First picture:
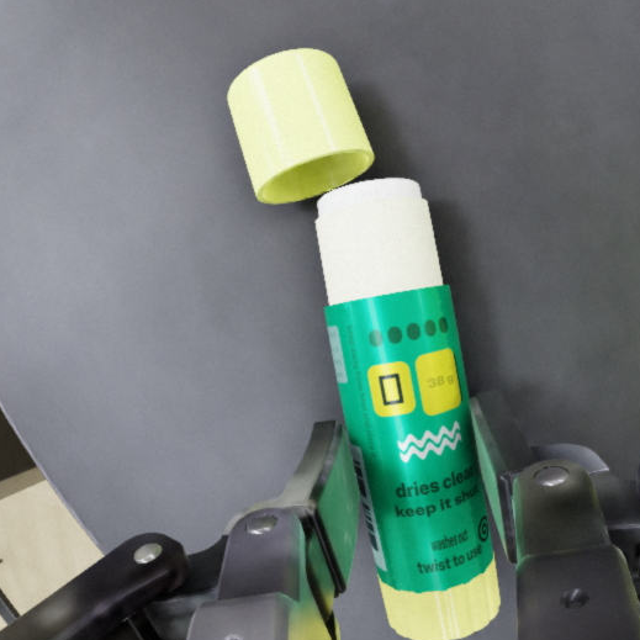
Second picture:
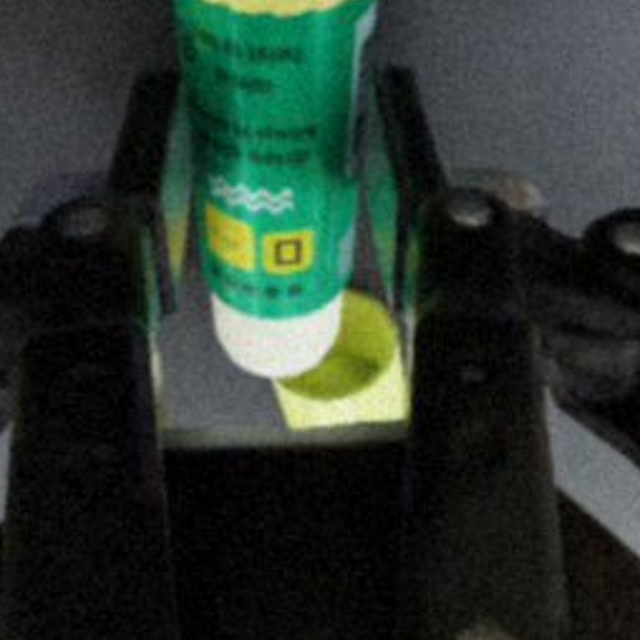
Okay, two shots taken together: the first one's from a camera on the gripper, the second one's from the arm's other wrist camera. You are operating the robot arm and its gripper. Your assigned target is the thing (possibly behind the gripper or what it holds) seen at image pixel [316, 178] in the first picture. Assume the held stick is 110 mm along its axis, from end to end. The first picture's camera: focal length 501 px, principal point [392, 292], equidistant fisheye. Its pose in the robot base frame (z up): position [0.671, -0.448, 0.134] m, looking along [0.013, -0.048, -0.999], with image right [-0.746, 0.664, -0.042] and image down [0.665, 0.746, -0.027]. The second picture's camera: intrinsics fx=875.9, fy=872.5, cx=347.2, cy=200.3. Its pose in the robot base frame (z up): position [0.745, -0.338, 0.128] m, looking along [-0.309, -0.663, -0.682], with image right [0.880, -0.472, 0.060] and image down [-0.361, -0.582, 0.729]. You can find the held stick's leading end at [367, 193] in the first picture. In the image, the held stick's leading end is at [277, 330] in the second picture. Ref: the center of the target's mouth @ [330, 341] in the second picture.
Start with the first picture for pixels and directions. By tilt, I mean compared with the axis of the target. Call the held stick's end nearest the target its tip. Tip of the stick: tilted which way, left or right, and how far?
10° to the right
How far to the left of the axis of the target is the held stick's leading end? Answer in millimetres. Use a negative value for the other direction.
-10.6
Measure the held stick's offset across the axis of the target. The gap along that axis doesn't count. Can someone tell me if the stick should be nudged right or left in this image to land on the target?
It should be nudged left.
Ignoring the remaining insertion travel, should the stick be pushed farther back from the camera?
Yes.
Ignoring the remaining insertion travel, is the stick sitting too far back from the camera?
No.
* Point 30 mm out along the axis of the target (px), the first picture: [357, 292]
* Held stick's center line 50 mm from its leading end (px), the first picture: [405, 400]
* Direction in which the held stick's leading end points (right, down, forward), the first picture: [-0.18, -0.98, 0.04]
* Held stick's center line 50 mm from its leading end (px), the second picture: [277, 170]
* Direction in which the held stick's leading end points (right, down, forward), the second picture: [-0.06, 0.68, 0.73]
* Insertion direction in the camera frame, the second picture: [0.12, 0.68, 0.73]
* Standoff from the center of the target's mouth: 8.6 mm
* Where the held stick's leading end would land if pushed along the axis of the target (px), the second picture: [284, 351]
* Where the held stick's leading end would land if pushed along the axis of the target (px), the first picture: [356, 161]
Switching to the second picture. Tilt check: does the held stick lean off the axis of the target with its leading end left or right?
Left
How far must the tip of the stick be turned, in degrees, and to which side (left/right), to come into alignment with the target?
10 degrees, right
